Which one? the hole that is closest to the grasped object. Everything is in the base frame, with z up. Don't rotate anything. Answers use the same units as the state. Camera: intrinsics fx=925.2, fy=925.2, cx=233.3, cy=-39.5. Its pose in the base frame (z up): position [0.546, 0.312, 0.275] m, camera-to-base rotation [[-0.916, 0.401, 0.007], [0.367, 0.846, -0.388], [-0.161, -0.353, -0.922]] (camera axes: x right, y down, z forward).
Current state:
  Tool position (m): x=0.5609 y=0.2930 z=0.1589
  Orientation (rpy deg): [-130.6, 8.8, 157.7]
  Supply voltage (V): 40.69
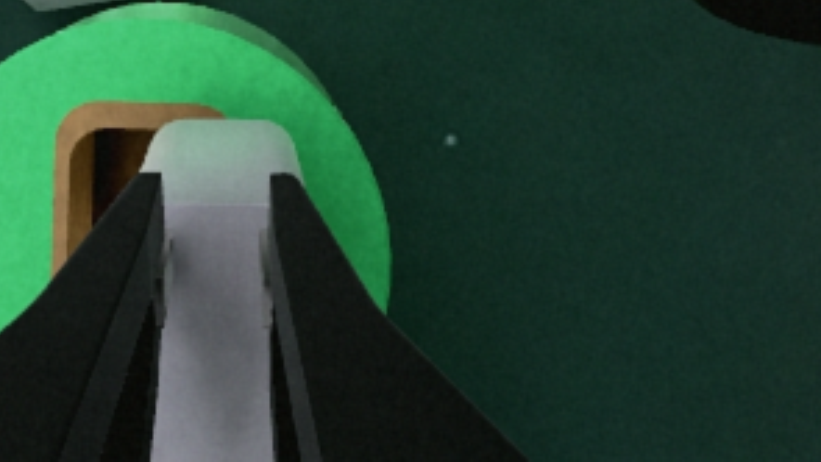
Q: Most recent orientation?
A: [-130.6, 8.8, 157.7]
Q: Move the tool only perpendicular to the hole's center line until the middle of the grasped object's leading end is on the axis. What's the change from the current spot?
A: x=0.0163 y=-0.0013 z=0.0006
